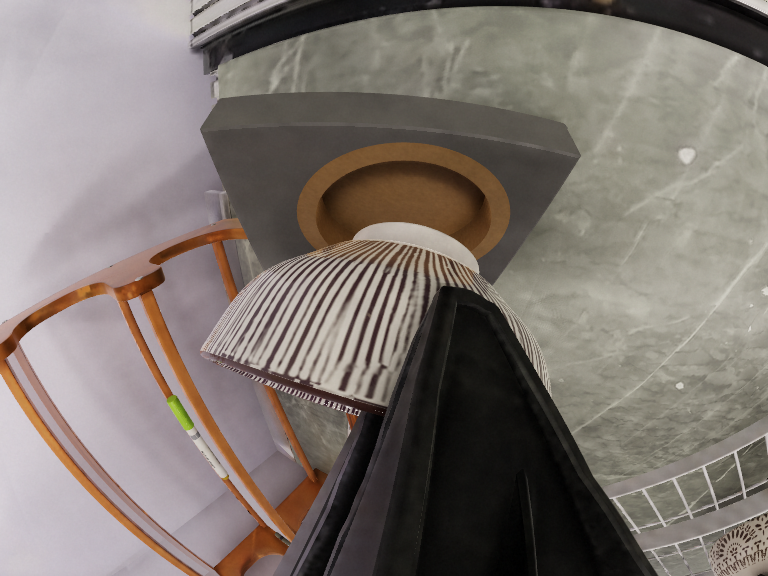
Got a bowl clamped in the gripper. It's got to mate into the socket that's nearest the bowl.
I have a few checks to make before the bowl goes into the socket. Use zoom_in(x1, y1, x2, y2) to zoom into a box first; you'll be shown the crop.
zoom_in(240, 30, 640, 430)
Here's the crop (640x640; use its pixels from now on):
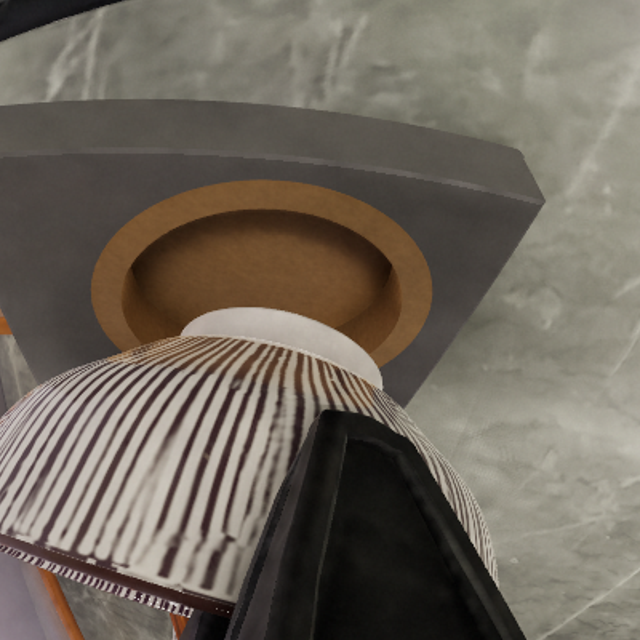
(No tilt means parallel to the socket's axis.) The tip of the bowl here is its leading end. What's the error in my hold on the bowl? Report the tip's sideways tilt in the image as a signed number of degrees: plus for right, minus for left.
14°
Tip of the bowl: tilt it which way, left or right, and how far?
14° to the left
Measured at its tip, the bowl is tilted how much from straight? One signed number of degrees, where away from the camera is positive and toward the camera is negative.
-2°
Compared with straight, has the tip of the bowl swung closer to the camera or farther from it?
closer
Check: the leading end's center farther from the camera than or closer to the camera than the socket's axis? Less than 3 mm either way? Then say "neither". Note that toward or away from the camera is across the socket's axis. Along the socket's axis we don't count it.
closer
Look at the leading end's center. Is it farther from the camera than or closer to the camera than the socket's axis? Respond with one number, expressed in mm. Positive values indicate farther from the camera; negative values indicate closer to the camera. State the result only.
-6.9
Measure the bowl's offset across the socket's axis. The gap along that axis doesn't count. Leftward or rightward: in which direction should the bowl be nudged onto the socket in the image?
Leftward
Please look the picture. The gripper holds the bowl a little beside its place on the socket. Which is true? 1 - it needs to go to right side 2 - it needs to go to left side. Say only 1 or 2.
2
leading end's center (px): (279, 369)
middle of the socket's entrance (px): (261, 314)
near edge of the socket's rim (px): (257, 208)
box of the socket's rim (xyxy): [121, 209, 402, 384]
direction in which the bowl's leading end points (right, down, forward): [0.27, -0.88, 0.39]
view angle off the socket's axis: 53°
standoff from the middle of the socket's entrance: 21.6 mm
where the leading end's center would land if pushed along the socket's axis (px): (277, 298)
